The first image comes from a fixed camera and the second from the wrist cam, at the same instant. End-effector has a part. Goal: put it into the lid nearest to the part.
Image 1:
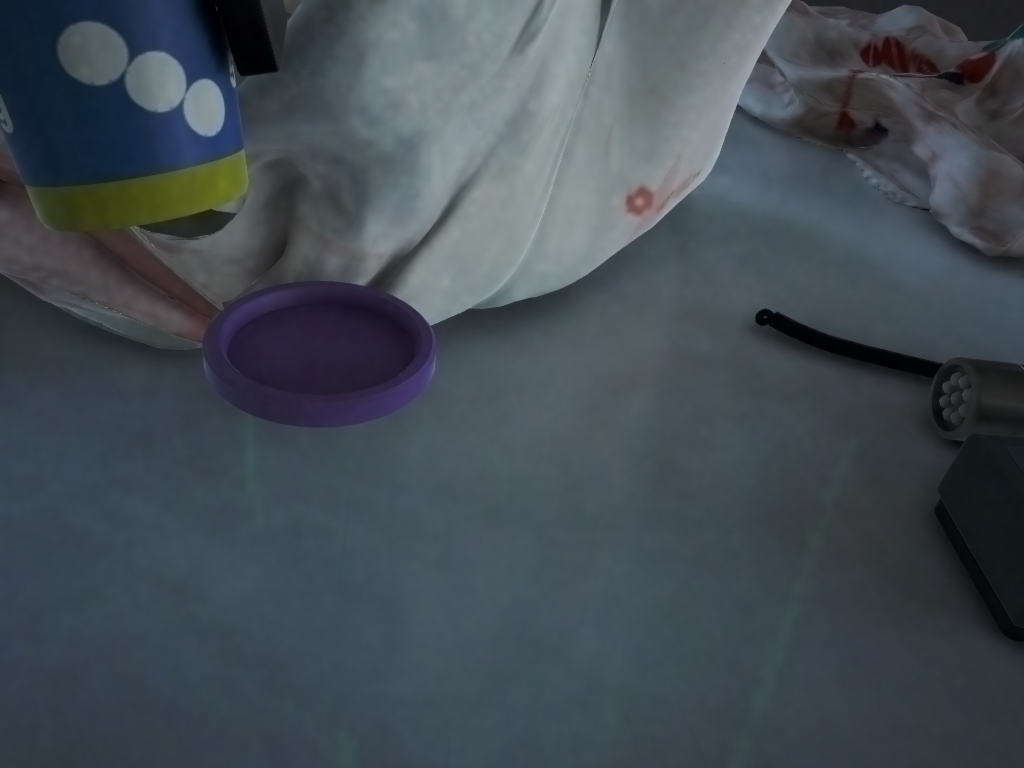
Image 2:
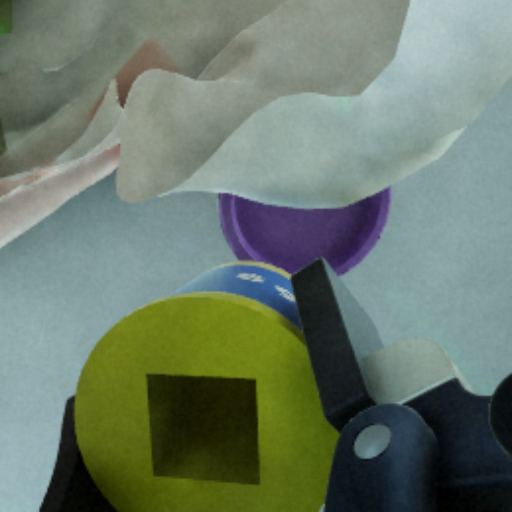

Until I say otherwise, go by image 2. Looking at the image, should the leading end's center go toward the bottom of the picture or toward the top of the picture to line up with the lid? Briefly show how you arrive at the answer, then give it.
Leading end at (249, 335), lid at (306, 203)
Gap along the axis ≈ 32.5 mm
Pushed straight in, it lands at (231, 288)
Its miss has a component of 83.3 px toward the bottom of the picture
Scale that way ≈ 3.3 px/mm
Offset = 83.3 / 3.3 = 25.2 mm
So: Up

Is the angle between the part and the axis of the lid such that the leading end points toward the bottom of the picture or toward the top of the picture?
Down
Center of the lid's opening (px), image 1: (322, 335)
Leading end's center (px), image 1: (149, 205)
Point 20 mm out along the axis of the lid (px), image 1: (323, 256)
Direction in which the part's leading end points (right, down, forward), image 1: [0.10, 0.90, 0.41]
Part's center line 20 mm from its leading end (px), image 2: (235, 370)
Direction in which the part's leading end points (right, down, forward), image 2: [0.21, -0.19, 0.96]
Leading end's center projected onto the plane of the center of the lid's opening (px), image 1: (165, 345)

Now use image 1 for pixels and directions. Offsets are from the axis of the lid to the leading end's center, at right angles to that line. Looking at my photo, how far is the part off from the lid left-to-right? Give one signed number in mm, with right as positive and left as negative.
-33.1 mm

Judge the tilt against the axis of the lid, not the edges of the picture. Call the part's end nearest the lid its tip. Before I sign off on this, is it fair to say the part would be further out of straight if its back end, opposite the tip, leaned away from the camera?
Yes
